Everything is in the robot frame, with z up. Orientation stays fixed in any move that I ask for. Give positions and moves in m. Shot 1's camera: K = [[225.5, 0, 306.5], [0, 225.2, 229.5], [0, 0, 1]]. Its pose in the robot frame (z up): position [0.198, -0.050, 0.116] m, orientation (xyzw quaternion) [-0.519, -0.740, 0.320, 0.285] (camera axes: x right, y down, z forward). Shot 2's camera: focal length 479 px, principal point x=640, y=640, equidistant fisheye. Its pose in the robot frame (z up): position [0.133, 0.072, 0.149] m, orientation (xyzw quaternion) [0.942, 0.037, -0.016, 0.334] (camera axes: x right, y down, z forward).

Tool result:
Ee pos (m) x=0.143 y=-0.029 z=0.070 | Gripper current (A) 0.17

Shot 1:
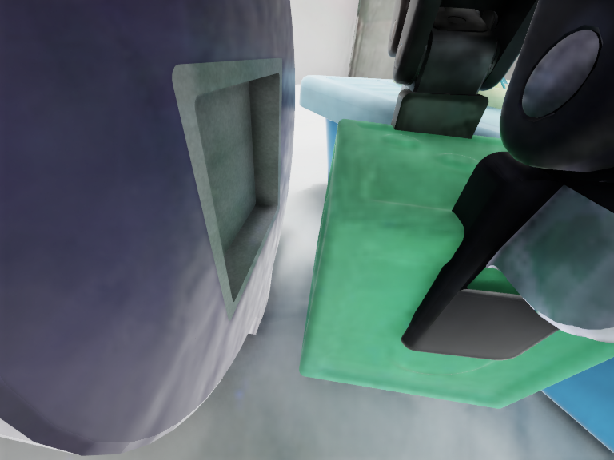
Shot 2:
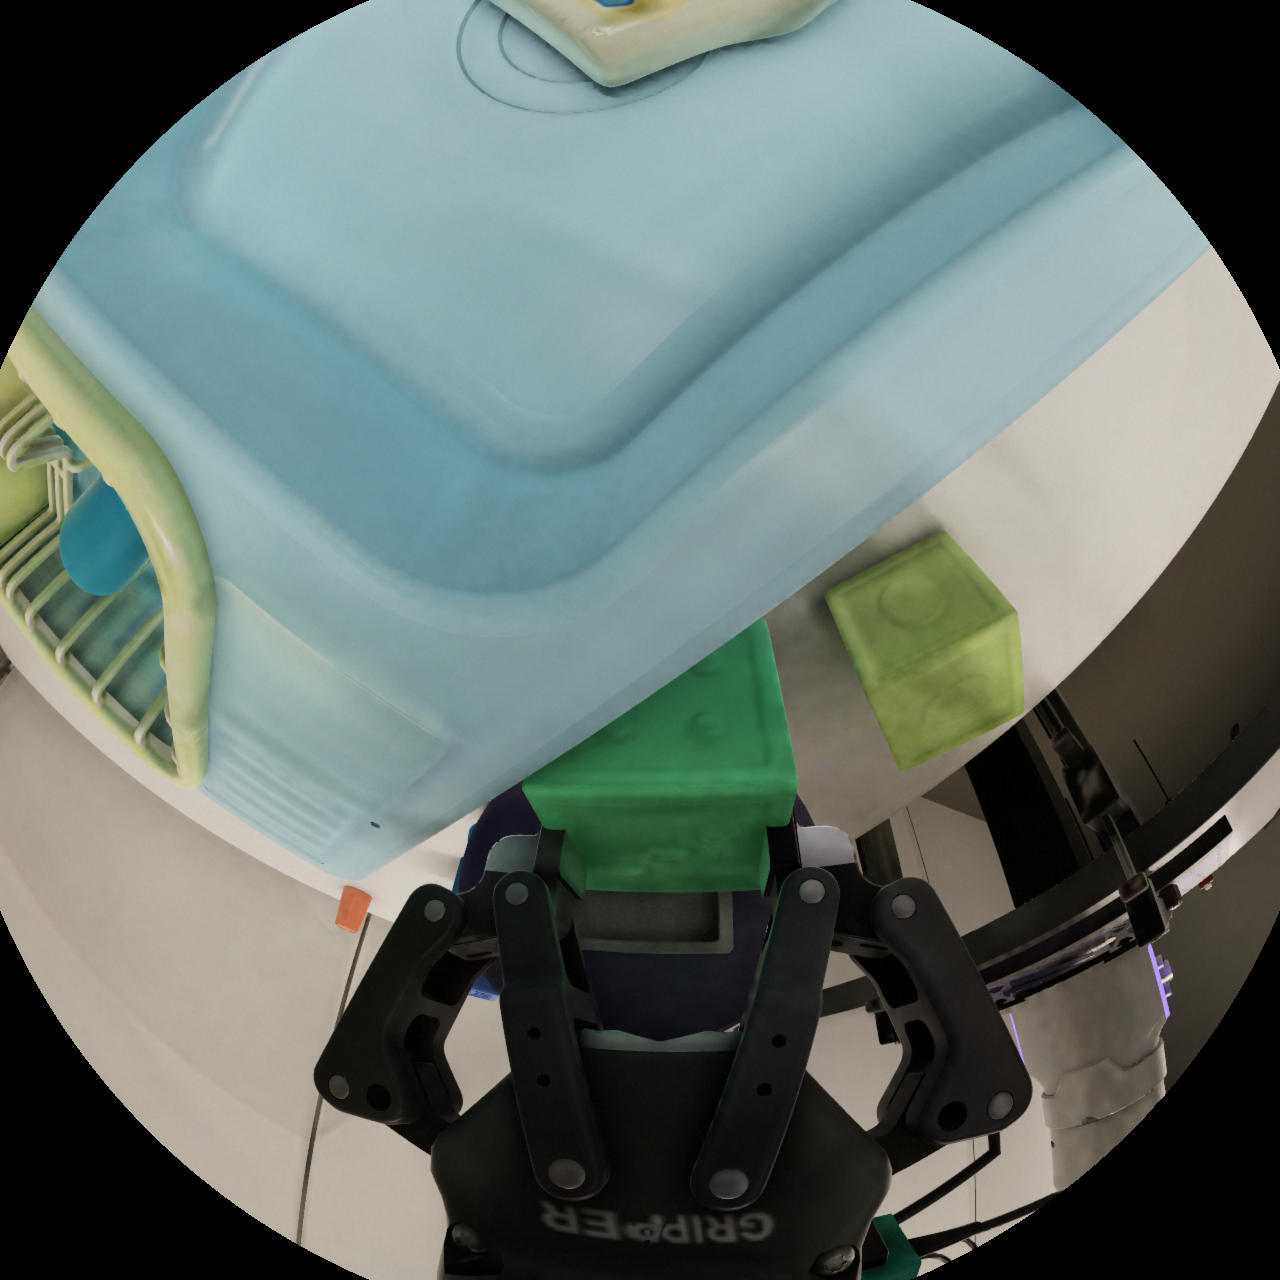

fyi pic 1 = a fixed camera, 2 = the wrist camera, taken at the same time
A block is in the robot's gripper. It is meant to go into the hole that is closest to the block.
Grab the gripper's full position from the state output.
x=0.143 y=-0.029 z=0.070
